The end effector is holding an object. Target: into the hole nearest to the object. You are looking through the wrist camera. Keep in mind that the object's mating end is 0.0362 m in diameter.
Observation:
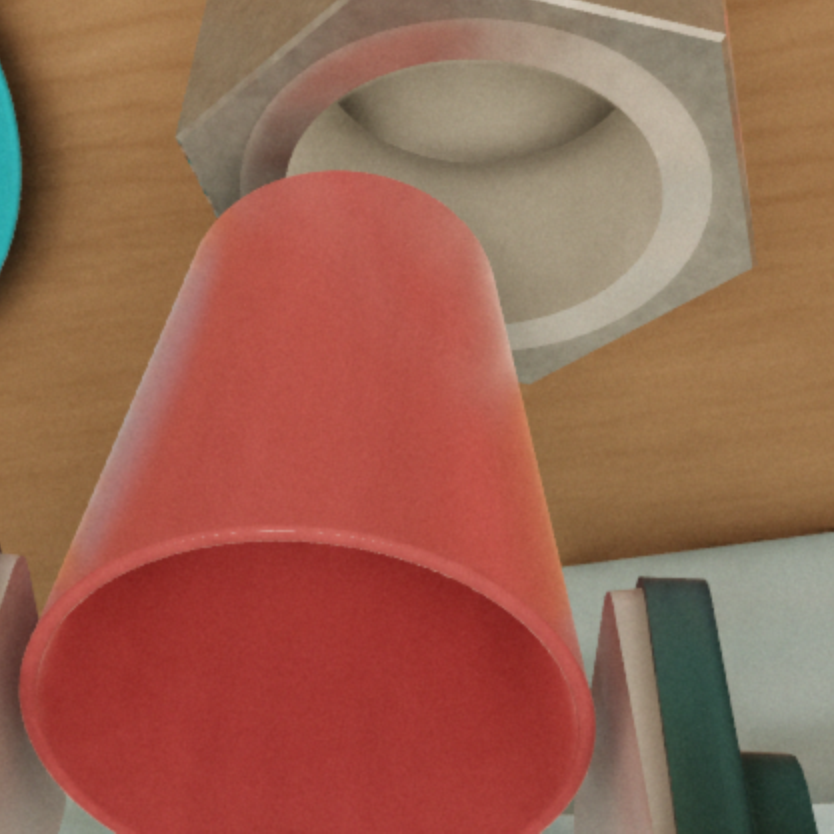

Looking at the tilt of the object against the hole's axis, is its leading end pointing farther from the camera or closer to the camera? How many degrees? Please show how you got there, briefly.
If it were straight, the object would be seen about 49° from end-on
It's seen about 36° from end-on
Its tail end leans 49 - 36 = 13° closer to the camera, so its leading end points farther from the camera
Answer: Farther, 13 degrees
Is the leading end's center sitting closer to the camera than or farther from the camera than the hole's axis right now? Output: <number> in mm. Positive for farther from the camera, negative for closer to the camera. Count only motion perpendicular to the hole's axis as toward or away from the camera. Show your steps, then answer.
Leading end at x=340, y=301, hole at x=469, y=205
Gap along the axis ≈ 9.6 mm
Pushed straight in, it lands at x=348, y=233
Its miss has a component of 35.9 px farther from the camera
Scale that way ≈ 6.77 px/mm
Offset = 35.9 / 6.77 = 5.3 mm
Answer: 5.3
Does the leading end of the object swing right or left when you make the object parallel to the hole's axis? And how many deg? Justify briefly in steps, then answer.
Leading end at x=340, y=301
50 mm back along its center line: x=305, y=698
If it were straight, that would be at x=286, y=773
The difference has a component of 17.9 px right
At about 12.99 px/mm, that's 17.9 / 12.99 = 1.4 mm
Its tail end leans asin(1.4 / 50) = 2° that way, so its leading end points left
Answer: Right, 2 degrees
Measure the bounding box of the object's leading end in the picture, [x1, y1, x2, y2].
[188, 168, 496, 418]
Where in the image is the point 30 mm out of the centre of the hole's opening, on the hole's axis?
x=458, y=446
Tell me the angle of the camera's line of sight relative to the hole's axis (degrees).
45 degrees
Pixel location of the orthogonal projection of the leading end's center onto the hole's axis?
x=466, y=275
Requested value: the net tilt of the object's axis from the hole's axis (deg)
13 degrees
